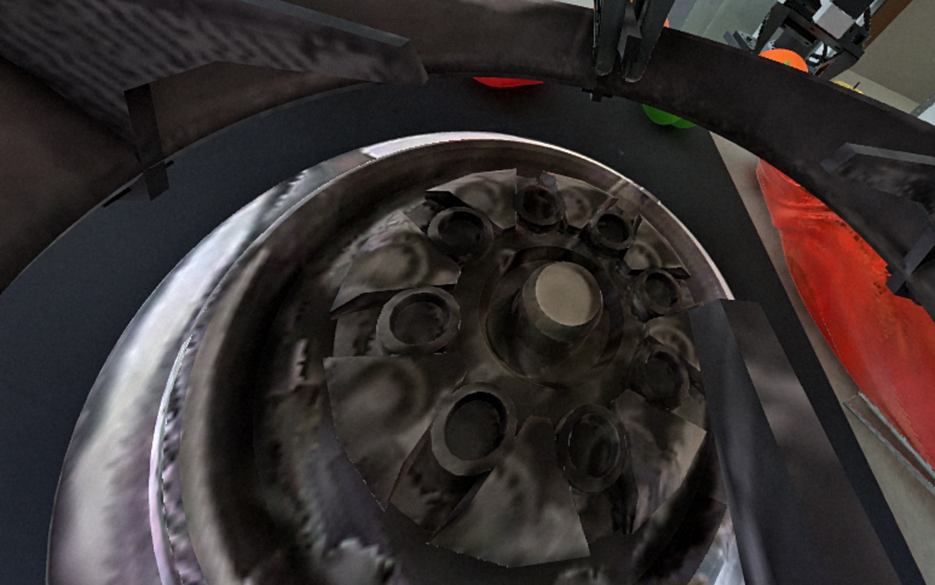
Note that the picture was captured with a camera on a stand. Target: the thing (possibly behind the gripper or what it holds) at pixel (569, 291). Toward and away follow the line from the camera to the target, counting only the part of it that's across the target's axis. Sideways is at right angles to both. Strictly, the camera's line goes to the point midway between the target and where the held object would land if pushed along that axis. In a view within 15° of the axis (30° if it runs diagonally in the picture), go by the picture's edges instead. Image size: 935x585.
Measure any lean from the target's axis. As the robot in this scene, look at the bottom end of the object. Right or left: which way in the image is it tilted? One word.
right
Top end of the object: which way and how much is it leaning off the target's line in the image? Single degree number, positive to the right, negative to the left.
-12°
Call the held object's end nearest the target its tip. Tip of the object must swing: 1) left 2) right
1
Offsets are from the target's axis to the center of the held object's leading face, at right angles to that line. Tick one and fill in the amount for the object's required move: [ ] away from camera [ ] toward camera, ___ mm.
Away from camera, 9.2 mm
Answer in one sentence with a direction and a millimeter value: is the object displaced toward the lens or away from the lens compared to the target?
It is displaced 9.2 mm toward the lens.
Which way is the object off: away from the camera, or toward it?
toward
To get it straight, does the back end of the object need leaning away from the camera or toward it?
Toward the camera
